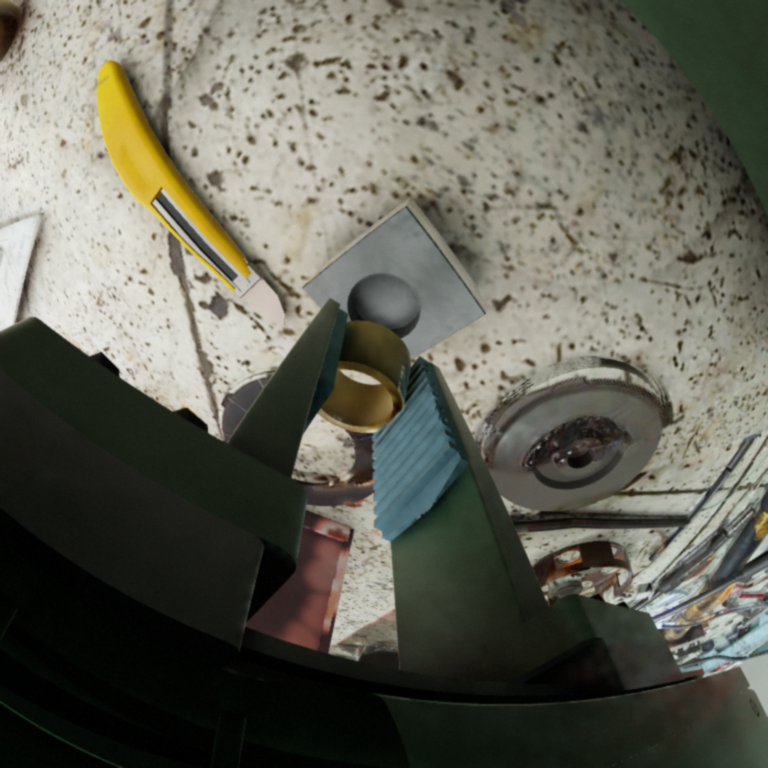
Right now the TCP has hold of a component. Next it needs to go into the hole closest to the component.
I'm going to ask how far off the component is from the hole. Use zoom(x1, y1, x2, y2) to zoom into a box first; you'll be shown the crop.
zoom(270, 230, 460, 420)
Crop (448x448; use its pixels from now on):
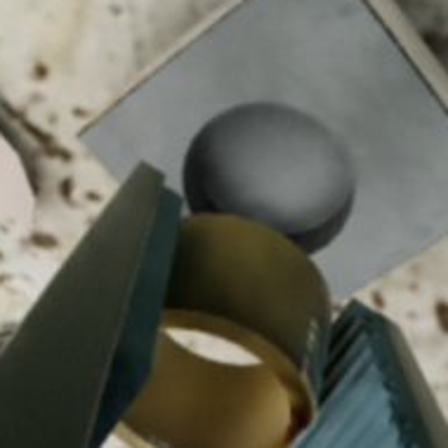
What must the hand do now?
Swing the component's tail end 10° nearer to the camera, pivoting on its leading end. Move the component 1 mm to the right. Then guide it straight in.
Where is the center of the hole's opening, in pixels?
[268, 185]
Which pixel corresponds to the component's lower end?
[227, 302]
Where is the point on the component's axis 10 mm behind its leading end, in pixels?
[209, 357]
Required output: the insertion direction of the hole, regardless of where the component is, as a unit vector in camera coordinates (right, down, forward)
[0.12, -0.56, 0.82]
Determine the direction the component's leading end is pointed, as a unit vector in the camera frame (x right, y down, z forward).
[0.17, -0.68, 0.71]
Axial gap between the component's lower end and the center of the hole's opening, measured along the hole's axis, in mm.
37 mm
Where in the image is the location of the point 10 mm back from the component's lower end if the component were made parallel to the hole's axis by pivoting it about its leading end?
[213, 346]
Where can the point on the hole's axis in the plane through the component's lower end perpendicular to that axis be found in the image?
[232, 301]
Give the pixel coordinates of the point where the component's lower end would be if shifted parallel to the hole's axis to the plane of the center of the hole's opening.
[264, 186]
